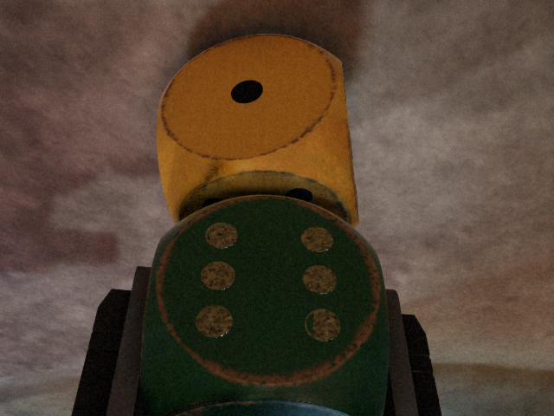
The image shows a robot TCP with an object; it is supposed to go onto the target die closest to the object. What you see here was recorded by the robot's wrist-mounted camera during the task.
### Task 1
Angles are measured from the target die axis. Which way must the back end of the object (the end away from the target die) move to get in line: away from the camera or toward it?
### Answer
Away from the camera
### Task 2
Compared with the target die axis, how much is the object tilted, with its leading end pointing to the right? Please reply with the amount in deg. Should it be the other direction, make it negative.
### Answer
0.4
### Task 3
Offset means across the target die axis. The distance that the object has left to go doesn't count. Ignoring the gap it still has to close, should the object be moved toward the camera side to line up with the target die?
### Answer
Yes
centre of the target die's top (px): (265, 225)
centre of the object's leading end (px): (264, 251)
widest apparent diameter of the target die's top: 181 px
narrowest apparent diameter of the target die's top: 100 px
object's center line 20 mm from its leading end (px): (263, 317)
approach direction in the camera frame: [-0.01, -0.81, 0.58]
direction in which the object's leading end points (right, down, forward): [0.00, -0.75, 0.66]
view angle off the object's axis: 53.5°
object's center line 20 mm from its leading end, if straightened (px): (264, 321)
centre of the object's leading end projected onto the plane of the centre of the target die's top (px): (264, 236)
